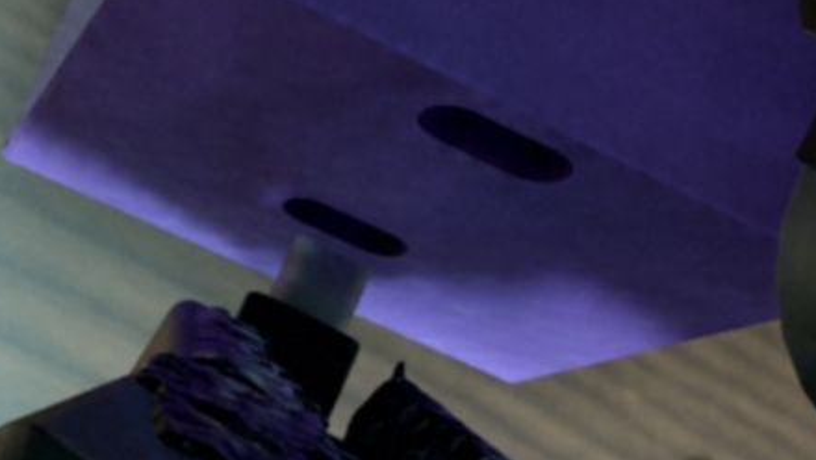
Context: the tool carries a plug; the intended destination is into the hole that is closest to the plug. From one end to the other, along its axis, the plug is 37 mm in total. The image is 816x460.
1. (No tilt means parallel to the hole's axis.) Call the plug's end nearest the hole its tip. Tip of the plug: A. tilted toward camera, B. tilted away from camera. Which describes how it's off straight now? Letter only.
A
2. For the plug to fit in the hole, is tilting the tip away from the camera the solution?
Yes
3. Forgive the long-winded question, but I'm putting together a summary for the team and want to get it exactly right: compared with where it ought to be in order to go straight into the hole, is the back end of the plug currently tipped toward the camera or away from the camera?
Away
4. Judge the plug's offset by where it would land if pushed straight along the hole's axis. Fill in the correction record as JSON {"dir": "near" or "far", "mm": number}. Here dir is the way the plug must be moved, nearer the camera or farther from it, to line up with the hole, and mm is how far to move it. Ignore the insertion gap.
{"dir": "far", "mm": 2.3}
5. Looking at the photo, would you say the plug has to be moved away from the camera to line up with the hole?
Yes
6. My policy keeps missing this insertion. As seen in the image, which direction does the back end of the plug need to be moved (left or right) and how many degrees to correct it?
Right, 6 degrees
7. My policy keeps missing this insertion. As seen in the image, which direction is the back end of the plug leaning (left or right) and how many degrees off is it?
Left, 6 degrees
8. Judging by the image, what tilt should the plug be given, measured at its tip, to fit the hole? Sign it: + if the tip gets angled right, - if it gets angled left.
-6°
